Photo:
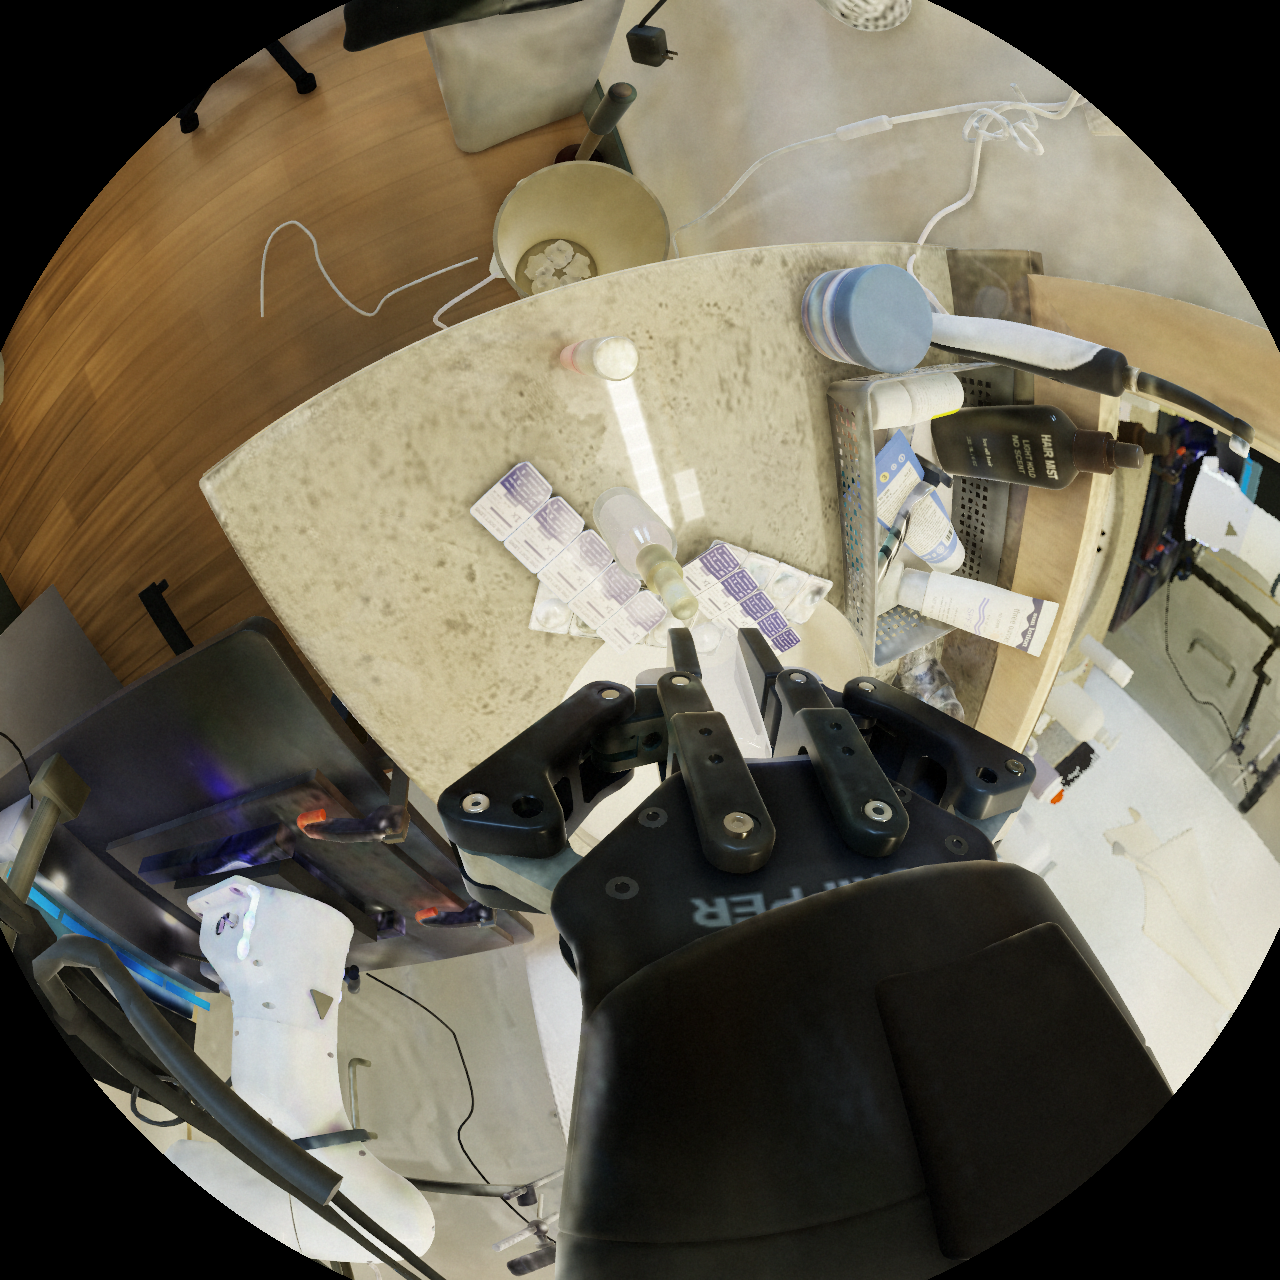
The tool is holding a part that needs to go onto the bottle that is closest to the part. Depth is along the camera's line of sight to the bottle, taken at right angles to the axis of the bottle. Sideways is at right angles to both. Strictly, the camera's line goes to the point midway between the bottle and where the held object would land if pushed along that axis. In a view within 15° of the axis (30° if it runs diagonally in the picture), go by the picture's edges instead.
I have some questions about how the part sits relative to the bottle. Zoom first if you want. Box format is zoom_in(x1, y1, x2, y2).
zoom_in(640, 600, 810, 770)
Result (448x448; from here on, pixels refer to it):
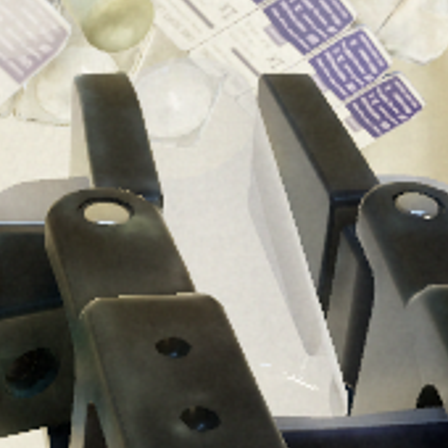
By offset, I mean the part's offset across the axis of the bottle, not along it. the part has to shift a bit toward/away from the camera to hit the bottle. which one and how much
away, 2.7 mm
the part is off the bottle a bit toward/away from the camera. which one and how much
toward, 2.7 mm
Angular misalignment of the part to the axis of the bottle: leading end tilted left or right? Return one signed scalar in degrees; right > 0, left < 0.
12
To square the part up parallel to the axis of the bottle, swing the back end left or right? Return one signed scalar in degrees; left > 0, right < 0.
-12
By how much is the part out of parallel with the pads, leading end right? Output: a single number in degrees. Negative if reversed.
-1
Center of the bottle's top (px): (121, 23)
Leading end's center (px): (181, 119)
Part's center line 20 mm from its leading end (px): (206, 216)
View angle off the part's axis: 39°
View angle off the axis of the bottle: 36°
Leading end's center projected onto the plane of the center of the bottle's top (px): (110, 13)
